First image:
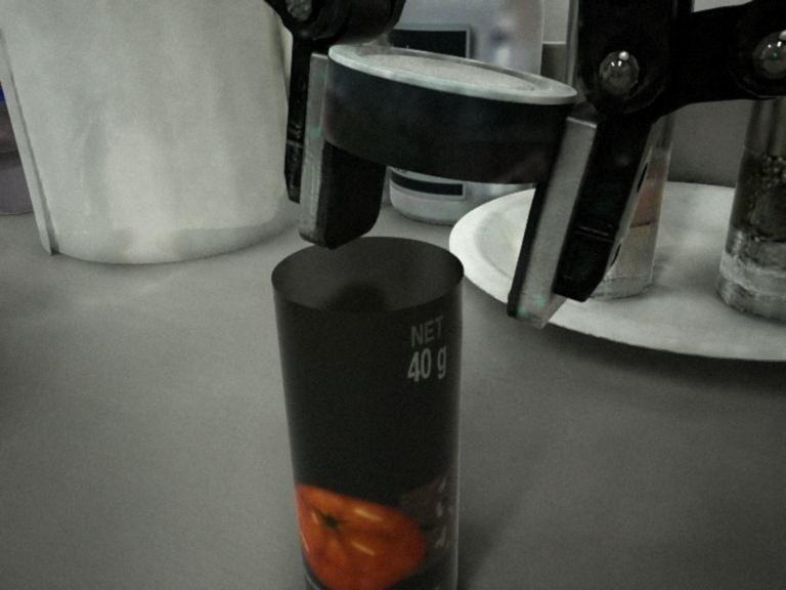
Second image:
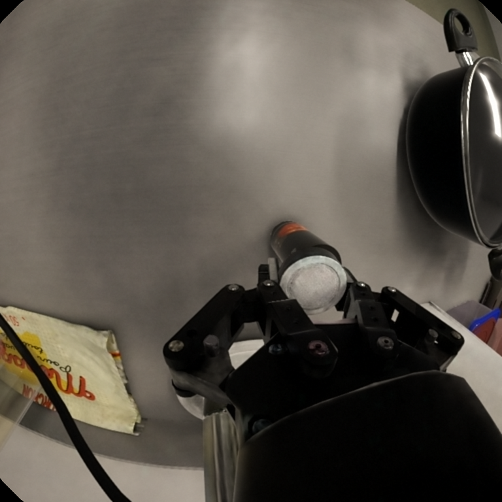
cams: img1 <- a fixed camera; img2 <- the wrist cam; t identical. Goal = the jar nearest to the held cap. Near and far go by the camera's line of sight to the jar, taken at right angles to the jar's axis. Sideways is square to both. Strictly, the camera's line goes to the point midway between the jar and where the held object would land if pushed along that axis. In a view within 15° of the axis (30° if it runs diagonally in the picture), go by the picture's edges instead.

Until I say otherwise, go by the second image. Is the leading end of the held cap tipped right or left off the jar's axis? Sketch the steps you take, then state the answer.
Leading end at (309, 277)
10 mm back along its center line: (312, 285)
If it were straight, that would be at (315, 284)
The difference has a component of 3.0 px left
At about 1.72 px/mm, that's 3.0 / 1.72 = 1.7 mm
Its tail end leans asin(1.7 / 10) = 10° that way, so its leading end points right
Answer: Right
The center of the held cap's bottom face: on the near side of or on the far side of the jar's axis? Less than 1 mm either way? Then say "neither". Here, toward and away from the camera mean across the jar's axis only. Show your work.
The second image: leading end at (309, 277), jar at (318, 269)
The first image: leading end at (438, 146), jar at (368, 269)
Let g be the gap along the axis, d the offset away from the second image's camera, and s the offset to the right in the second image
s ≈ -8.3 mm
In the second image it looks -0.6 mm out along the axis: 0.55 g + 0.83 d + 0.03 s = -0.6
In the first image it looks 20.3 mm out along the axis: 0.92 g + 0.38 d - 0.09 s = 20.3
Solving: g = 29.5 mm, d = -20.0 mm
Answer: Near side
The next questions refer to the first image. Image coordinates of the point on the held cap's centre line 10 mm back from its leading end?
(450, 85)
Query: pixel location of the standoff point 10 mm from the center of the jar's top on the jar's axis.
(366, 224)
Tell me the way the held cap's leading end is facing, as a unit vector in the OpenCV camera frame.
[-0.16, 0.89, 0.42]
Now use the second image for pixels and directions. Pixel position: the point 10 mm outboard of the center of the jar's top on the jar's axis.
(324, 274)
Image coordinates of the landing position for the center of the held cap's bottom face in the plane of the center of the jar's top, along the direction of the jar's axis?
(295, 260)
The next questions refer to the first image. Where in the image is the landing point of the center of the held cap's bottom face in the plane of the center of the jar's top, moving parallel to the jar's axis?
(437, 302)
